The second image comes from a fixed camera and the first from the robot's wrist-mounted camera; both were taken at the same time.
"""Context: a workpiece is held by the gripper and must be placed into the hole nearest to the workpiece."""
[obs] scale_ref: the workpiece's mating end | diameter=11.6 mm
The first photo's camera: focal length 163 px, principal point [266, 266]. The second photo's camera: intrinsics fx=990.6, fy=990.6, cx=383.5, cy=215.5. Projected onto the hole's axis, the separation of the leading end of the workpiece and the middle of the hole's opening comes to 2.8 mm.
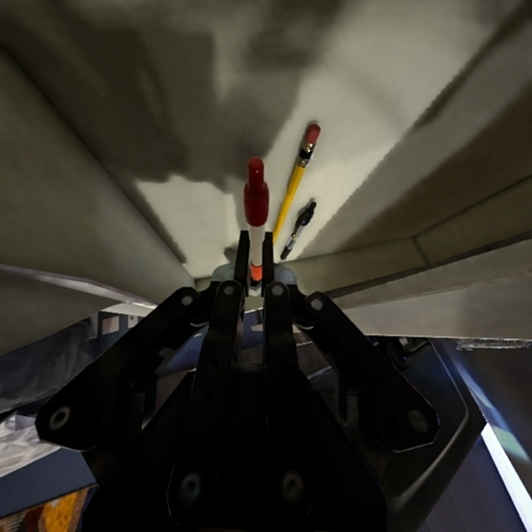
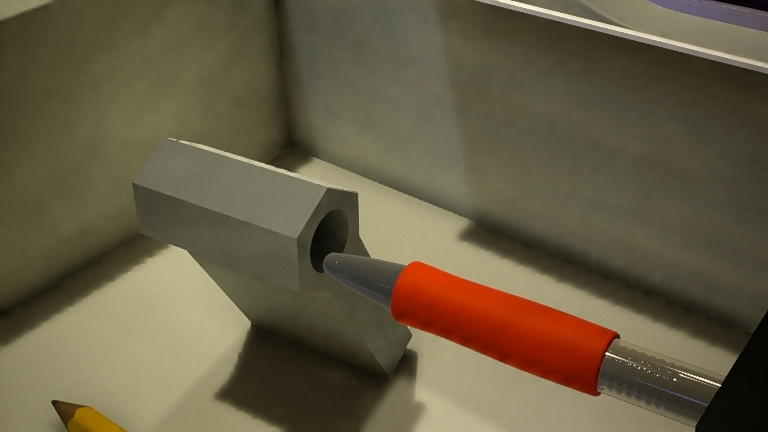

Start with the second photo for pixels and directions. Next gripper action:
Shift the workpiece 4 mm up in the image and 3 mm farther from the camera. Then slide it straight in.
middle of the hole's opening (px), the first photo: [253, 281]
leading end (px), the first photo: [257, 279]
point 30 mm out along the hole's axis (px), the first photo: [253, 274]
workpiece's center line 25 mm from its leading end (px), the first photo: [257, 272]
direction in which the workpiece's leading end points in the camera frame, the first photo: [-0.05, 0.34, 0.94]
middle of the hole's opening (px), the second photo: [329, 241]
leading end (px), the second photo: [328, 262]
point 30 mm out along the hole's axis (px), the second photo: [467, 287]
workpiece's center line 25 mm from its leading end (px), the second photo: [443, 304]
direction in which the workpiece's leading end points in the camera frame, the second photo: [-0.84, -0.28, 0.46]
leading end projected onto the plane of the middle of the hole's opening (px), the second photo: [316, 258]
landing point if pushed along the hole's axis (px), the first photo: [257, 279]
